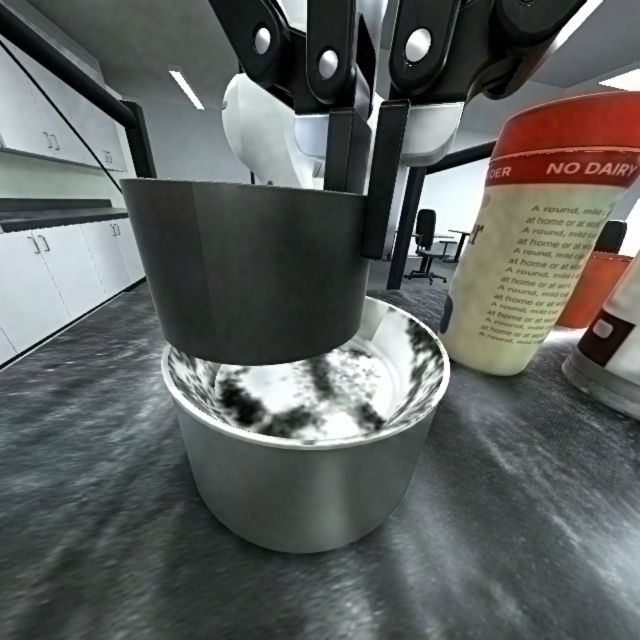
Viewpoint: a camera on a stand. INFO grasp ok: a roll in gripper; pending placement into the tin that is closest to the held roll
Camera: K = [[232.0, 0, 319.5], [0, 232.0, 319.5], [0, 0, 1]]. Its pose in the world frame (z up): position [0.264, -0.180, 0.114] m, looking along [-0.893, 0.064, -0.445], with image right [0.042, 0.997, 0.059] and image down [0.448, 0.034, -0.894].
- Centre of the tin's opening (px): (310, 328)
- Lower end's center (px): (269, 308)
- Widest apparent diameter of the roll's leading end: 200 px
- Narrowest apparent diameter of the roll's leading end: 85 px
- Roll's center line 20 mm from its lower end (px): (267, 266)
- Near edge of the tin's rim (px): (328, 438)
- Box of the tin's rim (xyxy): [169, 288, 442, 437]
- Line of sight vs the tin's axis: 61 degrees
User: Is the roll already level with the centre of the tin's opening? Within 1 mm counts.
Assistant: No
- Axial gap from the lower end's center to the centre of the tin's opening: 6 mm
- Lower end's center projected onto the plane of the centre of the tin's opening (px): (269, 320)
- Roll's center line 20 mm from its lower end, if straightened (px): (267, 266)
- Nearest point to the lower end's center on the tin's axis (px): (311, 316)
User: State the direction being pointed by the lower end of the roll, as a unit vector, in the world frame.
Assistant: [0.00, 0.01, -1.00]
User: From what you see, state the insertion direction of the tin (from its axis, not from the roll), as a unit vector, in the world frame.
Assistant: [0.00, 0.00, -1.00]
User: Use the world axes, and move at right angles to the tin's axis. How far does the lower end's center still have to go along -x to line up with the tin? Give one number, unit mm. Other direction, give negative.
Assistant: -7
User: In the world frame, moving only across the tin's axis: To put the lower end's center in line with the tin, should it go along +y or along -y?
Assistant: +y
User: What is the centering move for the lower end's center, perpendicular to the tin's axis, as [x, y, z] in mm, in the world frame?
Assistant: [6.6, 19.8, 0.0]
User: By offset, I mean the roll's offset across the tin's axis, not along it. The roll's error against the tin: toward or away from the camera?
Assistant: Away
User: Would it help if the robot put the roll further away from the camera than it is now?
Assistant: No
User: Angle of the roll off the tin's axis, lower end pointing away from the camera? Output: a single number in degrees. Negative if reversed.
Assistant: 0
